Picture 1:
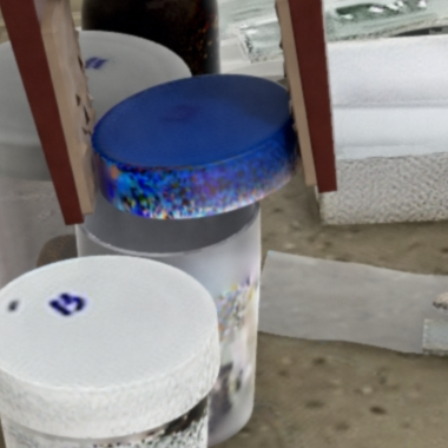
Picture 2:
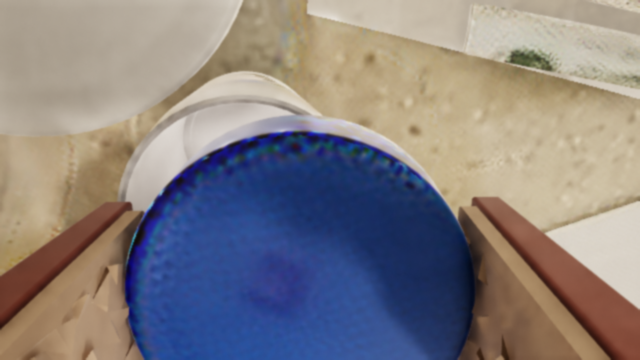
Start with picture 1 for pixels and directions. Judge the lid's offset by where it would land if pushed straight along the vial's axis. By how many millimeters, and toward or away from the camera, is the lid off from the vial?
3.4 mm toward the camera.
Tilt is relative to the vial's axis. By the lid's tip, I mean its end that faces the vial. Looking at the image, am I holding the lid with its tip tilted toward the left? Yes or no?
No
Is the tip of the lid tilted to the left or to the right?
The tip is tilted to the right.
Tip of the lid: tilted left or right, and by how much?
Right by 7°
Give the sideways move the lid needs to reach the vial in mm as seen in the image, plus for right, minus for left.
-7.3 mm
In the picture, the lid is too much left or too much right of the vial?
Too much right
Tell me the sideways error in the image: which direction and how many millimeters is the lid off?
Right, 7.3 mm
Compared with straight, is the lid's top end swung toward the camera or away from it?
The top end is swung away from the camera.
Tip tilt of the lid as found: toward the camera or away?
As found, the tip is tilted 3° toward the camera.
